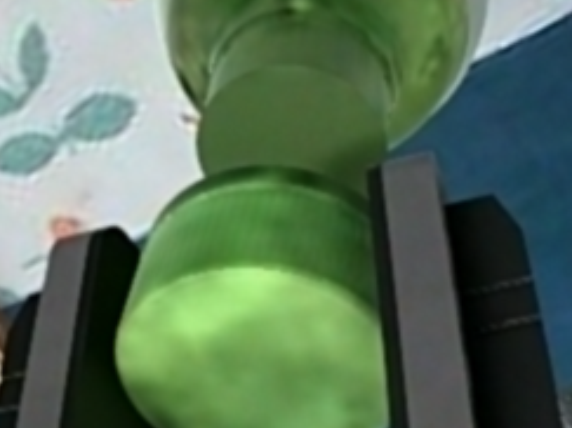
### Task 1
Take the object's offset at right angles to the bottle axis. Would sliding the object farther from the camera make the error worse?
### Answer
Yes
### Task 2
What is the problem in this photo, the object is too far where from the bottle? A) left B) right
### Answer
B
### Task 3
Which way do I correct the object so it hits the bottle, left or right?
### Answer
left
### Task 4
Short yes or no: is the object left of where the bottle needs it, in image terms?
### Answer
No
